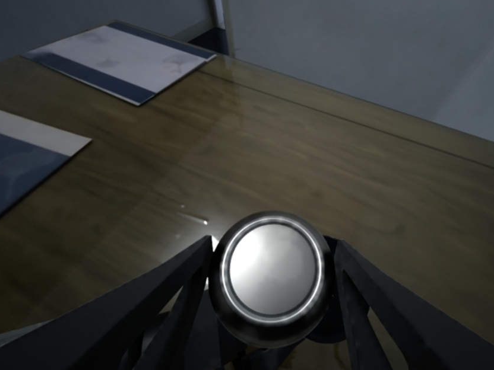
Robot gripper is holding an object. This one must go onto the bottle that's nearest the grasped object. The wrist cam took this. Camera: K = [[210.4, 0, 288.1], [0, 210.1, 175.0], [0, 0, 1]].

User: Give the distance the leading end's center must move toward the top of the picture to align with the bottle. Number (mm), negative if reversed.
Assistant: -2.4
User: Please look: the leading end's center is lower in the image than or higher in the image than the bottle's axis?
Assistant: Higher
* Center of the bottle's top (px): (323, 281)
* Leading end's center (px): (272, 269)
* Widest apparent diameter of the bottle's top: 111 px
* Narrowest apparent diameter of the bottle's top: 95 px
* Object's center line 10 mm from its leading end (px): (273, 265)
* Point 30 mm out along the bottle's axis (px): (335, 271)
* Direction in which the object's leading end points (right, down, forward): [-0.06, 0.59, 0.81]
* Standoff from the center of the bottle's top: 20.1 mm
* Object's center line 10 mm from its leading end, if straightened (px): (273, 265)
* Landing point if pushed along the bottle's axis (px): (272, 276)
